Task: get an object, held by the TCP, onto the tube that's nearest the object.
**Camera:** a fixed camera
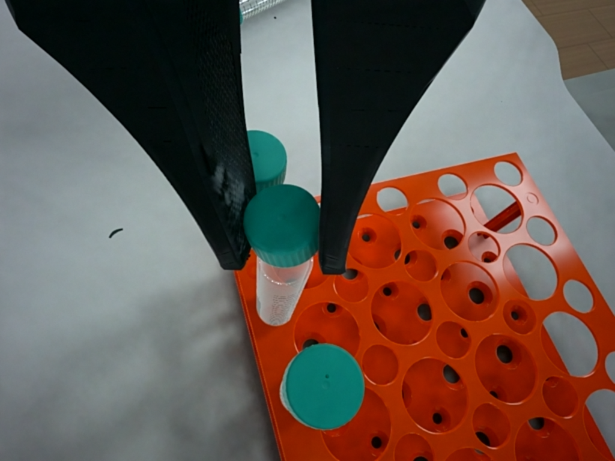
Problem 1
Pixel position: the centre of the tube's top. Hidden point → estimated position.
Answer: x=285, y=259
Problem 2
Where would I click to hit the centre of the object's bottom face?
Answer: x=286, y=233
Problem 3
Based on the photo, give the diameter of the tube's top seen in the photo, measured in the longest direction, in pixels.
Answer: 57
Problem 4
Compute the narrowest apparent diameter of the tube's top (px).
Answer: 53
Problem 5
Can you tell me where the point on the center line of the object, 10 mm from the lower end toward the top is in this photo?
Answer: x=281, y=217
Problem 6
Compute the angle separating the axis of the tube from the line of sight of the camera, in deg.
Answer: 19.5
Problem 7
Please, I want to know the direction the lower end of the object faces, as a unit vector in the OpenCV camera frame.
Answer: [0.08, 0.41, 0.91]
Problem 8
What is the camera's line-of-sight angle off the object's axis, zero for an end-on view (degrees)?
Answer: 25.3
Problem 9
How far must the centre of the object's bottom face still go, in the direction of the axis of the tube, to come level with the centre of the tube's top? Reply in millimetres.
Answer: 5.2 mm
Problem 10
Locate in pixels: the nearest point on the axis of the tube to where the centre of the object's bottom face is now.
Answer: x=286, y=253
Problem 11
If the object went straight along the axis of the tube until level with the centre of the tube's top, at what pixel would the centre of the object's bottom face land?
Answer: x=285, y=239
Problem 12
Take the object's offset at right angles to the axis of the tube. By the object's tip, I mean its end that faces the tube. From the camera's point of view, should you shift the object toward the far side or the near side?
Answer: The near side
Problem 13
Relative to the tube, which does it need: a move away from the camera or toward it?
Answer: toward
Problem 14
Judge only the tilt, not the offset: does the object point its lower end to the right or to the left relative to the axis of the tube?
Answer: Right
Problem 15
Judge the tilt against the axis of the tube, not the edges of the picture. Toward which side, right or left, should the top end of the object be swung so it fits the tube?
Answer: right
